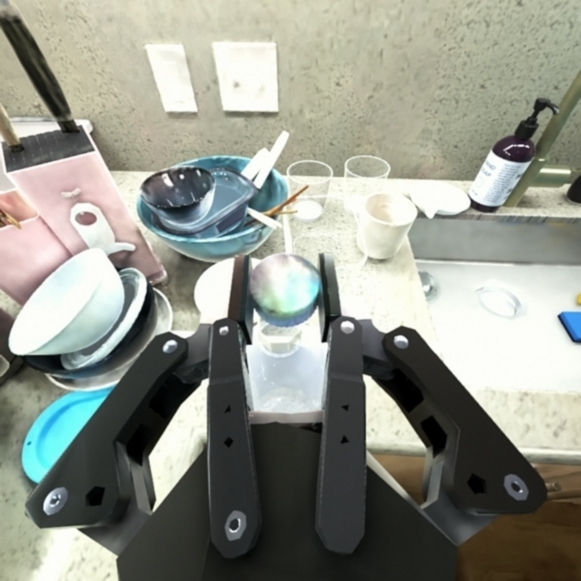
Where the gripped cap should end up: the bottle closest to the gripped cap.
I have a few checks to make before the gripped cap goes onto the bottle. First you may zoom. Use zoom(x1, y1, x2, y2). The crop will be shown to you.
zoom(210, 240, 360, 390)
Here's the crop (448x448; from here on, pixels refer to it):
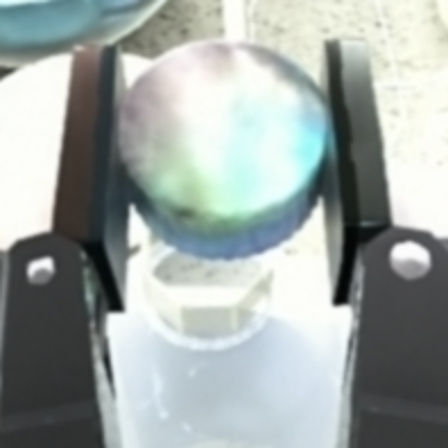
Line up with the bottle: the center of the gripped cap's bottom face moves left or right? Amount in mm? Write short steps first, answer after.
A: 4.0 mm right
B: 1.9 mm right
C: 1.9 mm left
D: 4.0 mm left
Lower end at (225, 169), bottle at (206, 247)
Gap along the axis ≈ 34.2 mm
Pushed straight on, it lands at (227, 273)
Its miss has a component of 19.8 px right
Scale that way ≈ 4.97 px/mm
Offset = 19.8 / 4.97 = 4.0 mm
So: D
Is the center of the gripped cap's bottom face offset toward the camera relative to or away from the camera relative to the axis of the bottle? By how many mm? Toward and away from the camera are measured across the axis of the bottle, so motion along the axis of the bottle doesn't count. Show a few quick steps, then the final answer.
Lower end at (225, 169), bottle at (206, 247)
Gap along the axis ≈ 34.2 mm
Pushed straight on, it lands at (227, 273)
Its miss has a component of 26.5 px toward the camera
Scale that way ≈ 4.25 px/mm
Offset = 26.5 / 4.25 = 6.2 mm
So: 6.2 mm toward
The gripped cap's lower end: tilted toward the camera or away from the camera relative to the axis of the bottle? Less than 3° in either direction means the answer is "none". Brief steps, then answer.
Lower end at (225, 169)
10 mm back along its center line: (224, 139)
If it were straight, that would be at (224, 131)
The difference has a component of 7.3 px toward the camera
At about 4.81 px/mm, that's 7.3 / 4.81 = 1.5 mm
Its back end leans asin(1.5 / 10) = 9° that way, so its lower end points away from the camera
So: away
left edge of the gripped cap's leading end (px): (124, 173)
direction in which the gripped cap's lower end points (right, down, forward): [-0.01, 0.50, 0.87]
